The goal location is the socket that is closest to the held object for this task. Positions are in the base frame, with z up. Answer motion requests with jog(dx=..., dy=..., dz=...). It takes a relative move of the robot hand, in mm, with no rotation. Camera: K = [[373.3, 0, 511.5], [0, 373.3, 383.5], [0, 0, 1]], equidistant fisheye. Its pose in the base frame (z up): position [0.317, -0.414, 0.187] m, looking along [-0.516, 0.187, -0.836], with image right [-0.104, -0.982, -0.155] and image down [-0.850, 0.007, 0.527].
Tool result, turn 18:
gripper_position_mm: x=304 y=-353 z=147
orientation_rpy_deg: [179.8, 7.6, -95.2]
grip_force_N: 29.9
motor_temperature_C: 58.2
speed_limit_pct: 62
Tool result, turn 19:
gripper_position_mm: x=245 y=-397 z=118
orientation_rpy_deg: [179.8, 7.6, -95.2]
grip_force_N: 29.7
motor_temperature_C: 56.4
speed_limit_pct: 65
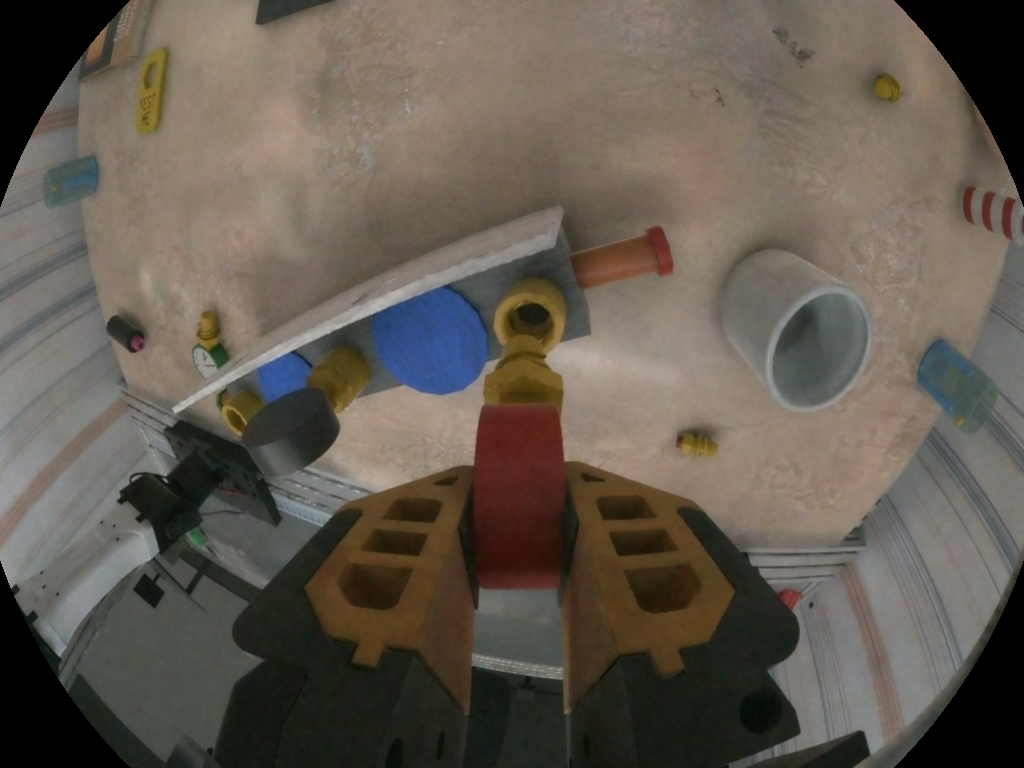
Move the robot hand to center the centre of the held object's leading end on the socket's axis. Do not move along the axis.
jog(dx=0, dy=1, dz=0)
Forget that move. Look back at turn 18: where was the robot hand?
x=304 y=-353 z=147
